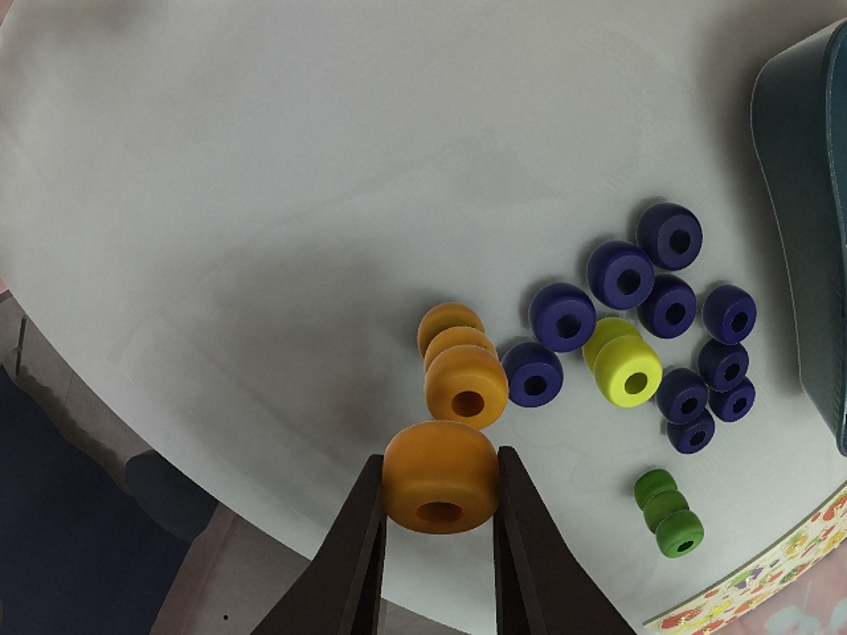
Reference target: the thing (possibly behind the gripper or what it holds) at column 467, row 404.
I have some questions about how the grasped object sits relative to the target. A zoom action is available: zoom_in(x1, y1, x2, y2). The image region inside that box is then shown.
zoom_in(290, 260, 620, 590)
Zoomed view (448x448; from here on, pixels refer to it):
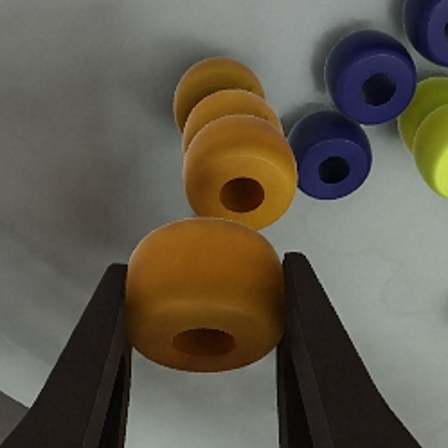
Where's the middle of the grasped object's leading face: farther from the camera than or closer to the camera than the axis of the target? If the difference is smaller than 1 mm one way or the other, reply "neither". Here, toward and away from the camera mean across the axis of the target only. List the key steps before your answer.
Leading end at (205, 257), target at (241, 196)
Gap along the axis ≈ 30.0 mm
Pushed straight on, it lands at (205, 168)
Its miss has a component of 29.9 px closer to the camera
Scale that way ≈ 3.48 px/mm
Offset = 29.9 / 3.48 = 8.6 mm
Answer: closer
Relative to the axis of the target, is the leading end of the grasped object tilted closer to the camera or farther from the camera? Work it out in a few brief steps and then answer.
Leading end at (205, 257)
10 mm back along its center line: (204, 302)
If it were straight, that would be at (205, 296)
The difference has a component of 6.6 px farther from the camera
At about 3.85 px/mm, that's 6.6 / 3.85 = 1.7 mm
Its rear end leans asin(1.7 / 10) = 10° that way, so its leading end points closer to the camera
Answer: closer
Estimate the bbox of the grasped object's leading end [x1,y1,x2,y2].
[135, 211, 274, 294]
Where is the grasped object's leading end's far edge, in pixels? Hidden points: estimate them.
(208, 295)
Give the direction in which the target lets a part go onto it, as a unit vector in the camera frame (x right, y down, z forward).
[0.04, -0.41, 0.91]
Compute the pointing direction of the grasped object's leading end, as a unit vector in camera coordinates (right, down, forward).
[0.04, -0.56, 0.83]
